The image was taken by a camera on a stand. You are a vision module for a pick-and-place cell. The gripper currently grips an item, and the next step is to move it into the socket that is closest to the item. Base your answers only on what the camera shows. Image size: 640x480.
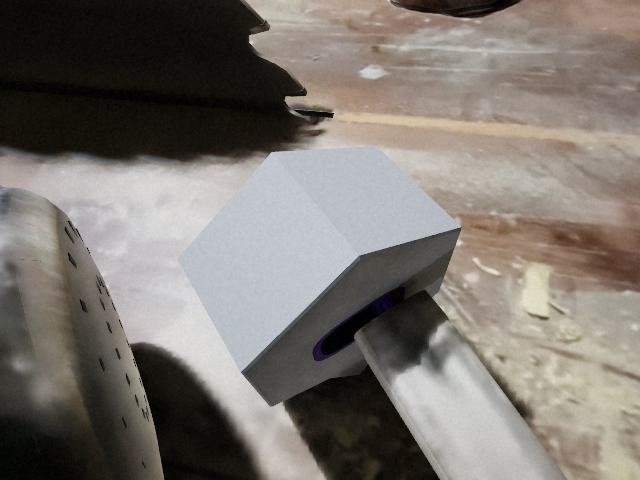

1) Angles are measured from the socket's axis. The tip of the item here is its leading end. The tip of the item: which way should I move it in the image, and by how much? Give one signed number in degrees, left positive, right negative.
4°
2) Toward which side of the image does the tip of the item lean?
Right
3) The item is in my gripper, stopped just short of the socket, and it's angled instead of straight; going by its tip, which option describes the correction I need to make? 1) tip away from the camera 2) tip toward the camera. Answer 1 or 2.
1
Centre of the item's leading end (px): (388, 312)
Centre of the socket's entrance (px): (360, 324)
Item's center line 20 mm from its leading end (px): (429, 371)
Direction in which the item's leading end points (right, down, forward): [-0.52, -0.78, 0.35]
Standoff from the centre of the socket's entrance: 2.3 mm
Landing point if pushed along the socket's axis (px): (383, 306)
